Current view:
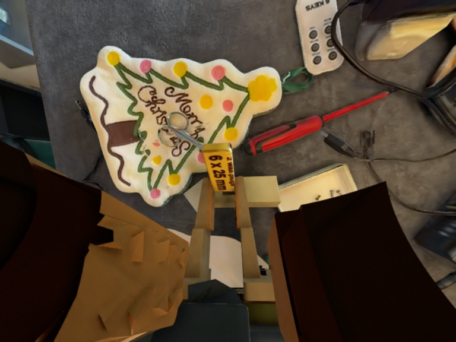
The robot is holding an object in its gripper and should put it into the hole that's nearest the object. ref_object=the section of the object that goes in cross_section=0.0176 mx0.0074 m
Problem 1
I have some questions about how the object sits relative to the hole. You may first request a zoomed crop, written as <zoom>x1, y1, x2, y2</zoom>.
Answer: <zoom>170, 130, 270, 230</zoom>
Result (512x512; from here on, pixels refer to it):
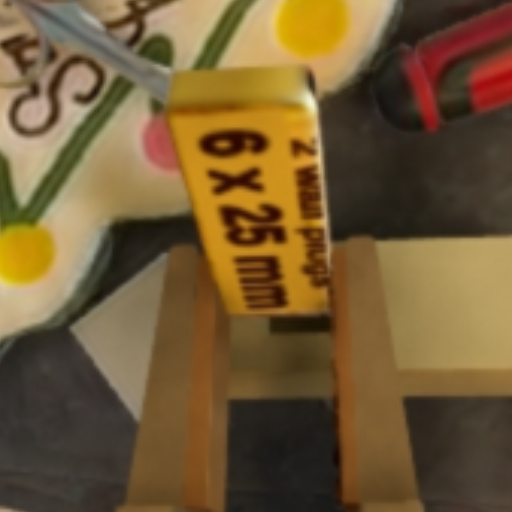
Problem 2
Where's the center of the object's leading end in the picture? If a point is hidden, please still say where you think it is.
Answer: (279, 299)
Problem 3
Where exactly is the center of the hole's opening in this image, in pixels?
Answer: (314, 308)
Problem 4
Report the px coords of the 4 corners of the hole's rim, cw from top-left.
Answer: (260, 285), (369, 283), (371, 332), (258, 334)
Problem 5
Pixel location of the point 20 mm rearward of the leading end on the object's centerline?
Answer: (264, 215)
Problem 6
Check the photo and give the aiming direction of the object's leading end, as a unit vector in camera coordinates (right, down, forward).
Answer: [0.08, 0.67, 0.74]
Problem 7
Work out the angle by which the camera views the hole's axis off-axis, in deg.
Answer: 21°
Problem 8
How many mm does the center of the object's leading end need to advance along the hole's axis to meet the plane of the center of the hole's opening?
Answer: 10 mm
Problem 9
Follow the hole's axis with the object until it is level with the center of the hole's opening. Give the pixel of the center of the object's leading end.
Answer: (285, 321)
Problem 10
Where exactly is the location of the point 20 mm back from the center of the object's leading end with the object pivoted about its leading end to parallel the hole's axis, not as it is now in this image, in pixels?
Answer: (261, 242)
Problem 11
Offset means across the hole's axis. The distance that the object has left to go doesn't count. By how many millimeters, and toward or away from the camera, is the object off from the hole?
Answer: 1 mm toward the camera.
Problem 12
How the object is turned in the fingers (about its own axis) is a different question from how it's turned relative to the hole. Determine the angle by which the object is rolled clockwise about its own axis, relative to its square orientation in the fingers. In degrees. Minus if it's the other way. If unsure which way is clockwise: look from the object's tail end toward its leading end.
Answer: 1
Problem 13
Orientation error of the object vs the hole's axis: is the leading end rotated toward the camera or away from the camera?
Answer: toward
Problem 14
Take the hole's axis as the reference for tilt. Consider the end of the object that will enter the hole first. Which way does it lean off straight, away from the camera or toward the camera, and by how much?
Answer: Toward the camera, 12°
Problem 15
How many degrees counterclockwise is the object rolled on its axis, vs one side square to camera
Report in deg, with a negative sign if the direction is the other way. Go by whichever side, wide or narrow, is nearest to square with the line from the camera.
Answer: -11
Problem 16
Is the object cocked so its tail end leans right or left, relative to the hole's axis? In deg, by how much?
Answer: right, 3°
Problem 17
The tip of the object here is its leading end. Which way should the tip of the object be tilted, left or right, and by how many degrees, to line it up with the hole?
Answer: Right, 3 degrees
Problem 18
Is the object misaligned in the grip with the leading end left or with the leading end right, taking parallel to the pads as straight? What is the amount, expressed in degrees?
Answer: left, 1°
